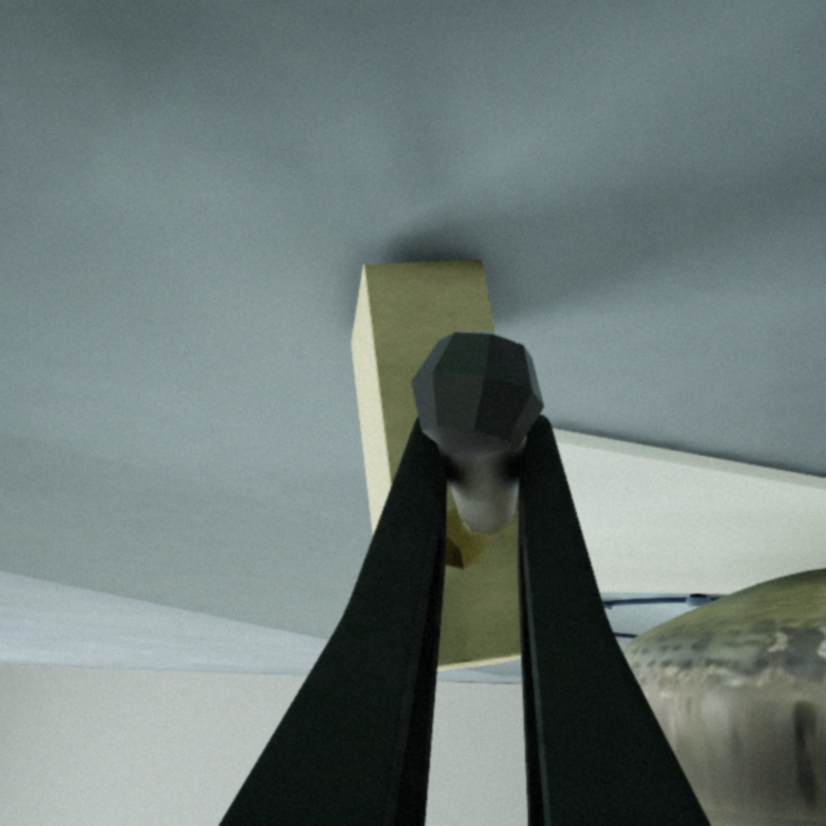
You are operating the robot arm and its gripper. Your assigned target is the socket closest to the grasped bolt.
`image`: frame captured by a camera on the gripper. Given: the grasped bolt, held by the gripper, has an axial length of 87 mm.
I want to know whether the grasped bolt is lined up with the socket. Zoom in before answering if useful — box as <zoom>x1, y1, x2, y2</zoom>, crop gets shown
<zoom>380, 370, 640, 630</zoom>
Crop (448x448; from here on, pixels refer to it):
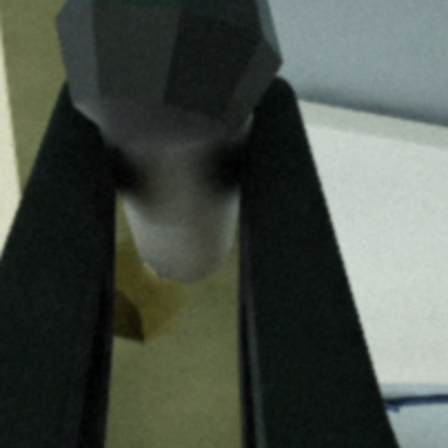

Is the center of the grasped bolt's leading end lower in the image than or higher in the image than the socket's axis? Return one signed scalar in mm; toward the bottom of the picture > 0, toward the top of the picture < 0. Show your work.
Leading end at x=184, y=234, socket at x=138, y=289
Gap along the axis ≈ 18.2 mm
Pushed straight in, it lands at x=152, y=268
Its miss has a component of 21.5 px toward the top of the picture
Scale that way ≈ 8.0 px/mm
Offset = 21.5 / 8.0 = 2.7 mm
=> -2.7

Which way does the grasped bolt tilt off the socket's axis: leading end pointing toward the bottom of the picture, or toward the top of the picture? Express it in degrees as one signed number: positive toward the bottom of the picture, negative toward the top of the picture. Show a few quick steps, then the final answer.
Leading end at x=184, y=234
50 mm back along its center line: x=175, y=143
If it were straight, that would be at x=316, y=93
The difference has a component of 50.4 px toward the bottom of the picture
At about 11.93 px/mm, that's 50.4 / 11.93 = 4.2 mm
Its tail end leans asin(4.2 / 50) = 5° that way, so its leading end points toward the top of the picture
=> -5

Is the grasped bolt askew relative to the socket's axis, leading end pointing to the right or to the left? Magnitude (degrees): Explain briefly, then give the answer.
Leading end at x=184, y=234
50 mm back along its center line: x=175, y=143
If it were straight, that would be at x=316, y=93
The difference has a component of 137.8 px to the left
At about 12.14 px/mm, that's 137.8 / 12.14 = 11.4 mm
Its tail end leans asin(11.4 / 50) = 13° that way, so its leading end points to the right
=> right, 13 degrees

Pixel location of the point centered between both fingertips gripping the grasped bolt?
x=178, y=101

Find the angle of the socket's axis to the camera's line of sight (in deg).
15 degrees

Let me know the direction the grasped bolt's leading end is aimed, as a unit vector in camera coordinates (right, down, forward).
[0.10, 0.25, 0.96]
